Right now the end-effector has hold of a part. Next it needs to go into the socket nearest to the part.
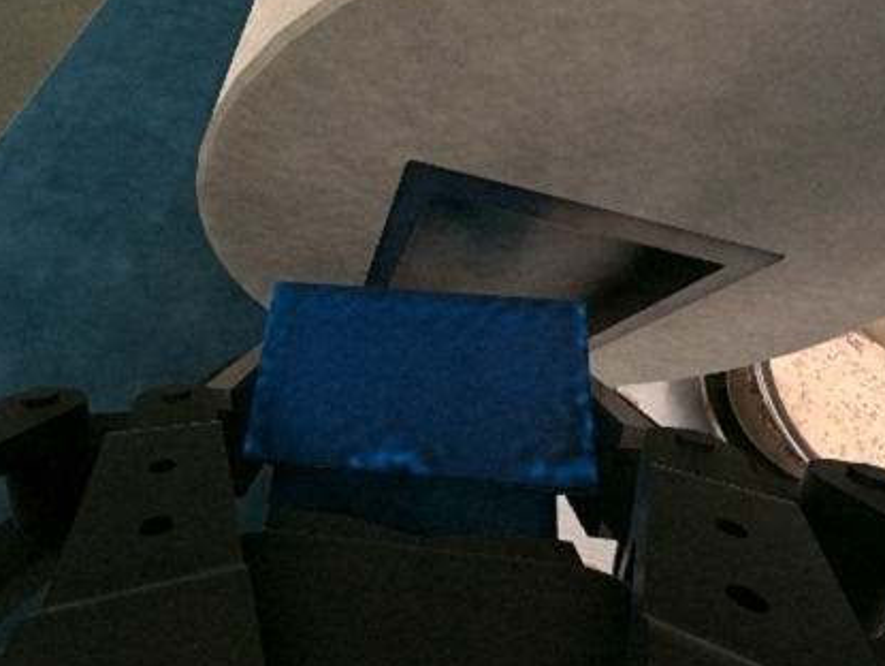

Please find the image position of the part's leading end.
[416, 343]
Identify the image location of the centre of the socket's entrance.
[510, 297]
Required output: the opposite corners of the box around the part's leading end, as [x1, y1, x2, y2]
[273, 280, 587, 383]
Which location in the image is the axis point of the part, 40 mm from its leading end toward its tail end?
[406, 499]
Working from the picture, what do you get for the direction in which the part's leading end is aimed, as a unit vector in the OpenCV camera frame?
[0.10, -0.94, 0.32]
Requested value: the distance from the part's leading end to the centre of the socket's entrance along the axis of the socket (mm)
16.1 mm
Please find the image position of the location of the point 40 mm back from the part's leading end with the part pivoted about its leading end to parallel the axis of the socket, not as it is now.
[396, 497]
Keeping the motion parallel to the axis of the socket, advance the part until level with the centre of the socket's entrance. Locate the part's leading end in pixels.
[423, 291]
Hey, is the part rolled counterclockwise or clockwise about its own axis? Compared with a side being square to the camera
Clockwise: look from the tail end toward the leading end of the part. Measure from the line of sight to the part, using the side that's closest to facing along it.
clockwise
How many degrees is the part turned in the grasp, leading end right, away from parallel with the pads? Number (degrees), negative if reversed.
0
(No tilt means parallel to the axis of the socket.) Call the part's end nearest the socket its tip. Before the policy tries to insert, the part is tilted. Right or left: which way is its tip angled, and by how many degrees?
Left, 3 degrees
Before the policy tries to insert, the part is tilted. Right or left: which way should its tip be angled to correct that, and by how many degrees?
Right, 3 degrees
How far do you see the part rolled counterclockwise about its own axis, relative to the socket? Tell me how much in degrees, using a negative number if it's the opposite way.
+12
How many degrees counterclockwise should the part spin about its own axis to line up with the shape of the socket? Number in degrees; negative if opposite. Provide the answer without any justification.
-12
